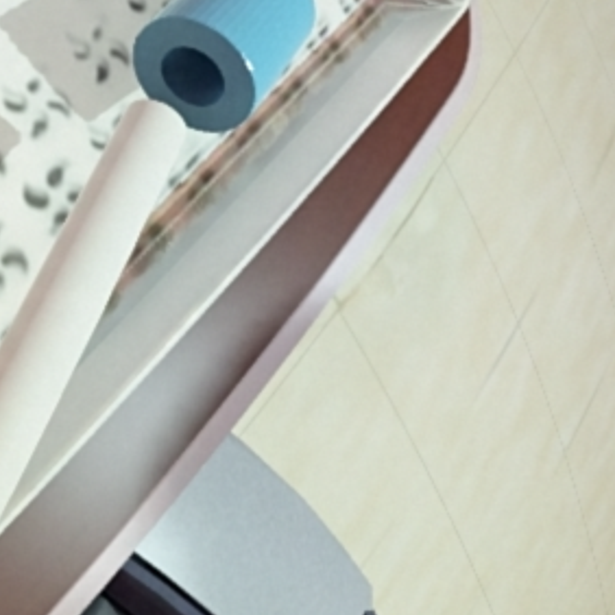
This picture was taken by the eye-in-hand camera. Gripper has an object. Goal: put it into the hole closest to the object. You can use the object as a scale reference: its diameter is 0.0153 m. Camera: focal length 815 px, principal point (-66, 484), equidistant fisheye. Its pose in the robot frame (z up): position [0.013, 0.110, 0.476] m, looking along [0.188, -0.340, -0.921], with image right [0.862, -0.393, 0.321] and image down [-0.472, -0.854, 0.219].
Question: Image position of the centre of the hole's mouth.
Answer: (192, 77)
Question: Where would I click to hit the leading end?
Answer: (155, 123)
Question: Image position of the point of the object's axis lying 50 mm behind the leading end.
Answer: (73, 285)
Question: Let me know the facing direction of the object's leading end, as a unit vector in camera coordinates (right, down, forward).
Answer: [0.46, -0.87, 0.20]
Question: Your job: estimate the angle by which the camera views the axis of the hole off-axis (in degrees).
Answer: 41°
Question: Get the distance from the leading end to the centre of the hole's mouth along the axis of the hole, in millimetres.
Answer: 17.9 mm
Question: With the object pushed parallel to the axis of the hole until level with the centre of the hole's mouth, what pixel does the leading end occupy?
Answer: (187, 86)
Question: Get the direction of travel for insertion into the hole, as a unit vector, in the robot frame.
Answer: [0.92, 0.32, -0.23]
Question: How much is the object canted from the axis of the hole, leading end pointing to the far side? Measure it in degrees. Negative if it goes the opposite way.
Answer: -3
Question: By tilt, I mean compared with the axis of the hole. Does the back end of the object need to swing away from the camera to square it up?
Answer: No
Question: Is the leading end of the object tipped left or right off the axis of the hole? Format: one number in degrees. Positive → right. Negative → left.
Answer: -10
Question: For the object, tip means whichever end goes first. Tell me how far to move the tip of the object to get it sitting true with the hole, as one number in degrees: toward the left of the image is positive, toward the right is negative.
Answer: -10°
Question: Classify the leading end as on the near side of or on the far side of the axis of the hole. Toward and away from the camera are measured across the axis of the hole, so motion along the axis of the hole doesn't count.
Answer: far side
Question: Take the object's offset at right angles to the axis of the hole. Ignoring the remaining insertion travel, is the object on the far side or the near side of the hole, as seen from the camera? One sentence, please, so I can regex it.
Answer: It is on the far side.
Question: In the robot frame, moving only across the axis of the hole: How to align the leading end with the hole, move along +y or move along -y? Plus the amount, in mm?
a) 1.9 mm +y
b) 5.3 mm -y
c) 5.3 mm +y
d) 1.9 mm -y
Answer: a
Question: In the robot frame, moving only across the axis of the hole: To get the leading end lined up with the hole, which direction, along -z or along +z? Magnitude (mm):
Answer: +z, 3.2 mm
